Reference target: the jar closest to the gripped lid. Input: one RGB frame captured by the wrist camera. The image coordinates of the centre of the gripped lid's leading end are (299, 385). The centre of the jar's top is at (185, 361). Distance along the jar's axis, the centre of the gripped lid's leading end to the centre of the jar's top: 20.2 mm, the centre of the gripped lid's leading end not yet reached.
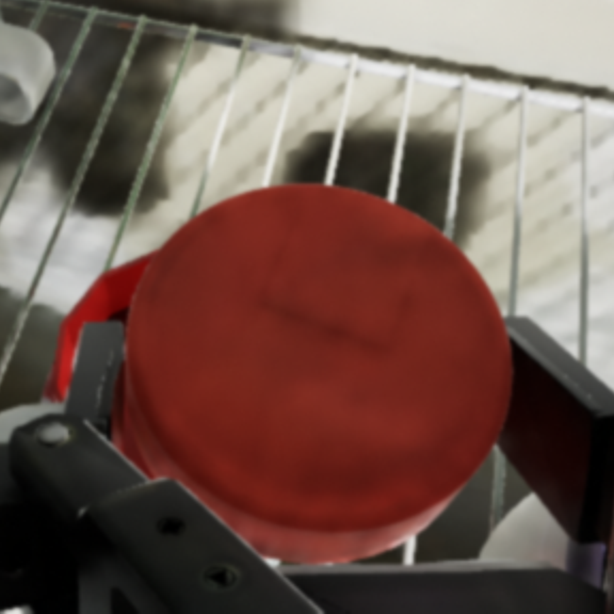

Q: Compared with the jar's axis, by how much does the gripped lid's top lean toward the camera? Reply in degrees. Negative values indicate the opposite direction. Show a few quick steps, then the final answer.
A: If it were straight, the gripped lid would be seen about 23° from end-on
It's seen about 23° from end-on
Its top leans 23 - 23 = 0°
Final answer: 0

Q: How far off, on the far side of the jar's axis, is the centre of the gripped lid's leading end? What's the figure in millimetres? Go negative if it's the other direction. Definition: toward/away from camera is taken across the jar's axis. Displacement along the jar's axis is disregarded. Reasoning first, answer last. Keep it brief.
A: Leading end at (299, 385), jar at (185, 361)
Gap along the axis ≈ 20.2 mm
Pushed straight on, it lands at (288, 422)
Its miss has a component of 44.5 px toward the camera
Scale that way ≈ 4.51 px/mm
Offset = 44.5 / 4.51 = 9.9 mm
Final answer: -9.9
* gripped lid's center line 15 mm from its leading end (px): (309, 351)
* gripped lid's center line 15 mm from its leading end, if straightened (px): (309, 351)
